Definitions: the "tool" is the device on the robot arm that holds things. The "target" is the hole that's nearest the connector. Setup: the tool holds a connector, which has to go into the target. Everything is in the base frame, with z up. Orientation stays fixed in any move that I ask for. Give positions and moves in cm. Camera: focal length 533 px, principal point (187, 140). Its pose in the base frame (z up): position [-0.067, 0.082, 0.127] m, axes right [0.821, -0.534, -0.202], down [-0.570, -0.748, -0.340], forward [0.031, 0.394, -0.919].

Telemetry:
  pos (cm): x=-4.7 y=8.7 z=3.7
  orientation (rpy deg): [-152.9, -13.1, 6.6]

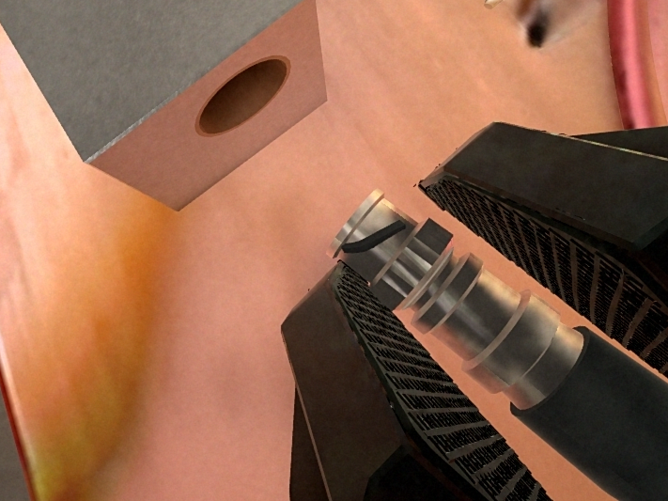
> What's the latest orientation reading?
[-152.9, -13.1, 6.6]
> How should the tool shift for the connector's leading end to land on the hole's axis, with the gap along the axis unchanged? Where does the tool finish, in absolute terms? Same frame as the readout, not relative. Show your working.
Now at x=-4.7 y=8.7 z=3.7
Move by x=0.0 y=0.0 z=-0.6
x: -4.7 + 0.0 = -4.7
y: 8.7 + 0.0 = 8.7
z: 3.7 - 0.6 = 3.1
=> x=-4.7 y=8.7 z=3.1
